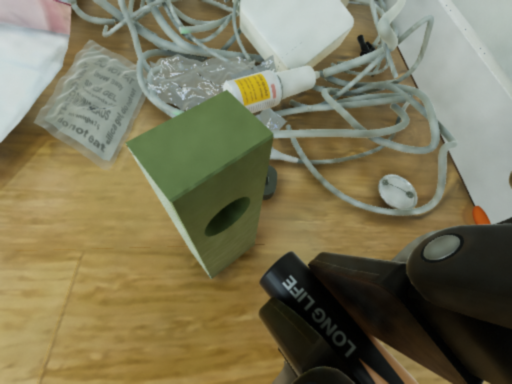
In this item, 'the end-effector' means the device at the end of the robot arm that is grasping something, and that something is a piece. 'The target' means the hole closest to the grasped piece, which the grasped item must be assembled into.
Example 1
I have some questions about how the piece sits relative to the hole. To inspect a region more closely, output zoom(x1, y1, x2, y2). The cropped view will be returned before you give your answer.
zoom(150, 74, 460, 384)
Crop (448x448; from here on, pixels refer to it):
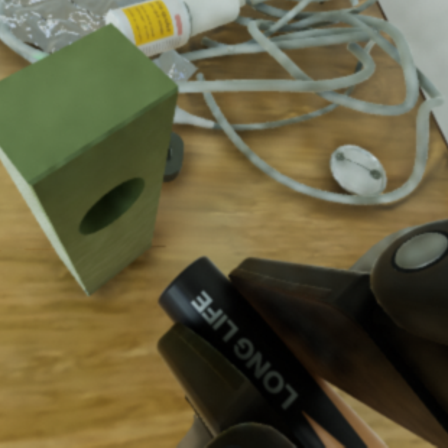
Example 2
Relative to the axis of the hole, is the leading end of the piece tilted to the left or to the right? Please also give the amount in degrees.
left, 2.2°
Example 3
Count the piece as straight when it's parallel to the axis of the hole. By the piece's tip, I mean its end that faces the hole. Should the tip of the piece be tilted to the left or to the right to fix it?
The tip should be tilted to the right.
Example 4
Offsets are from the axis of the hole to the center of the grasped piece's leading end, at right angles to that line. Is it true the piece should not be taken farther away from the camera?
No
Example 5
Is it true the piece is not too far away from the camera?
Yes
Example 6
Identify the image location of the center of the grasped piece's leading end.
(180,278)
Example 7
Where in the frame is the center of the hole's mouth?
(113,206)
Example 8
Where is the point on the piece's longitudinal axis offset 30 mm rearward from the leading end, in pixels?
(295,404)
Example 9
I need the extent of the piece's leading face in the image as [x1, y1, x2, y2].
[155, 254, 205, 302]
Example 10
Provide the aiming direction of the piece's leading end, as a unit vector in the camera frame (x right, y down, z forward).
[-0.66, -0.65, 0.37]
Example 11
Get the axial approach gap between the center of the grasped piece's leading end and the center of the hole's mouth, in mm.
23.5 mm
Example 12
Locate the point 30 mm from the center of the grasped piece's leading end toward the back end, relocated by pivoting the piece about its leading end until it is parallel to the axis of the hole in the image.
(289,407)
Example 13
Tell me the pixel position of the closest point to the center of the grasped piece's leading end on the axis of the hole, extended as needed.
(177,284)
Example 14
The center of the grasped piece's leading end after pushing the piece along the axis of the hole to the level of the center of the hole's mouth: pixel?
(112,197)
